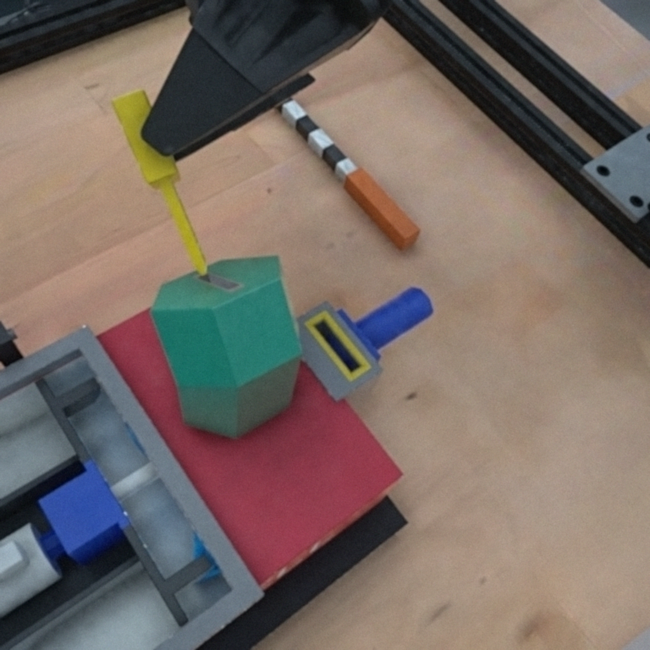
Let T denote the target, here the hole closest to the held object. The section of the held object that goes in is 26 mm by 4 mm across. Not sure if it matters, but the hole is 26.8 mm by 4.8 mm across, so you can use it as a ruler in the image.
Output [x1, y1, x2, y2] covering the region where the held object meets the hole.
[10, 40, 330, 360]
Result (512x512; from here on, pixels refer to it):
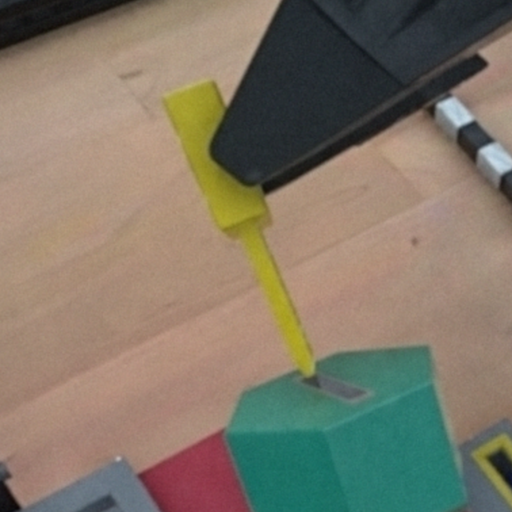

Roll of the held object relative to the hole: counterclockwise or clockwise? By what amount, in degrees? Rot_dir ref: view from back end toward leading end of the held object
clockwise, 21°

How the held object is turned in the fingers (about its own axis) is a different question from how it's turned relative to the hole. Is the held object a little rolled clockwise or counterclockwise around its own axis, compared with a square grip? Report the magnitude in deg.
clockwise, 10°

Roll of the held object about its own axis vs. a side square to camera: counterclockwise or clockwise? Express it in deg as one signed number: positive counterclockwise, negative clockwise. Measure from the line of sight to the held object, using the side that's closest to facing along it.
-1

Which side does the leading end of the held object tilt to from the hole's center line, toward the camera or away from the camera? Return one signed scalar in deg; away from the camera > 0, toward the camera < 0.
-13

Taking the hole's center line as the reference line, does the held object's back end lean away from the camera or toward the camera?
away

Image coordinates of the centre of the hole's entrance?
[331, 386]

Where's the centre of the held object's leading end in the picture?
[311, 372]

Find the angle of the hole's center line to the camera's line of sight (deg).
73°

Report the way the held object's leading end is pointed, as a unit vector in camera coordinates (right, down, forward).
[0.36, 0.91, 0.19]

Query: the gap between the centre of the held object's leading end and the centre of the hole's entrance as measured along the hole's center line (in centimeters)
0.43 cm

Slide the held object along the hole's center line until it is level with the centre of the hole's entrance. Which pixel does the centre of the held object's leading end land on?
[316, 390]

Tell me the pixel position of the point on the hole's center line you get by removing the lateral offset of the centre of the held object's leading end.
[325, 368]
